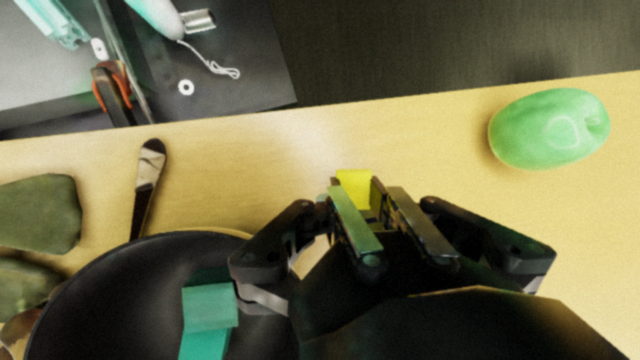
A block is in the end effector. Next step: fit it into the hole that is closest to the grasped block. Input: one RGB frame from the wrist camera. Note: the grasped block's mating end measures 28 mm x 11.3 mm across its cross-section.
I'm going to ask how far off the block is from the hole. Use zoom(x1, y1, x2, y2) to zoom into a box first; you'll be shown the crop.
zoom(290, 130, 420, 260)
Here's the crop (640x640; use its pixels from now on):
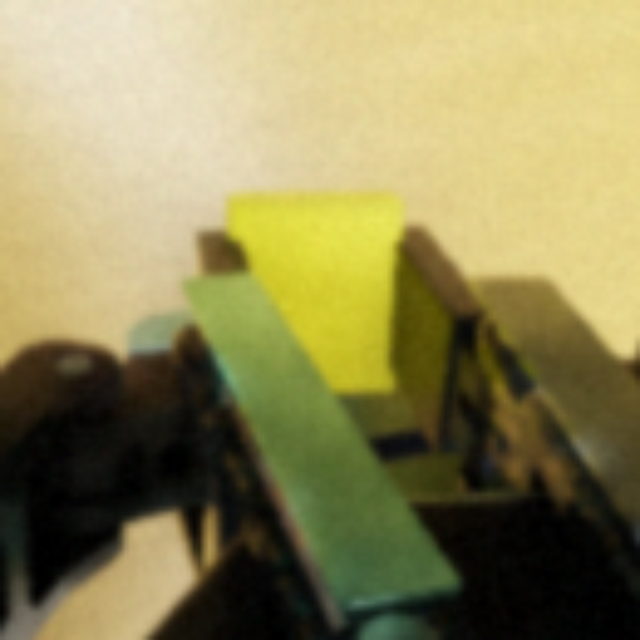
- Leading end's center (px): (307, 382)
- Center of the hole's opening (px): (412, 443)
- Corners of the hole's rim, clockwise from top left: (320, 448), (475, 419), (508, 437), (342, 468)
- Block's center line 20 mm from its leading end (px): (309, 269)
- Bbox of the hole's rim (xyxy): [320, 419, 508, 468]
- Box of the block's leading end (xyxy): [226, 371, 394, 394]
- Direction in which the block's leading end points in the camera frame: [0.01, 0.98, 0.20]
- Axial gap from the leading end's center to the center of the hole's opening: 13 mm
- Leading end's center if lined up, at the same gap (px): (402, 367)
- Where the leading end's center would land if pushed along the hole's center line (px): (318, 457)
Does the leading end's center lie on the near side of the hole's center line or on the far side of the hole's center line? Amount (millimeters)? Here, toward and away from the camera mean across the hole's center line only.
Unclear from this view: somewhere between 12 mm to the near side and 0 mm. I'd look again from closer, or from another side.
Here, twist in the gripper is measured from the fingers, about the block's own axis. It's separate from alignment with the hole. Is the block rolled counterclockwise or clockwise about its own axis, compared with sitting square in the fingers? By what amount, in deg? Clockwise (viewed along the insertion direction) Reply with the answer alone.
5.2 deg clockwise
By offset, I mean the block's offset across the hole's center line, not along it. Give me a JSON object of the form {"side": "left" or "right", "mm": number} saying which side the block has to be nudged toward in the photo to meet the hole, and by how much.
{"side": "right", "mm": 16}
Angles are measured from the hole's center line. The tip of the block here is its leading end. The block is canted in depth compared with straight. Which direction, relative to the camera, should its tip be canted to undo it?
Toward the camera
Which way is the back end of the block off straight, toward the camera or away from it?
Toward the camera, by 4.9°.
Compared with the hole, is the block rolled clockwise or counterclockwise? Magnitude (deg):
10.8 deg clockwise
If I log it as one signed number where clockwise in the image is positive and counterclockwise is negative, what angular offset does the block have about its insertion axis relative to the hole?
10.8°
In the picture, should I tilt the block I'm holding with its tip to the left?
No
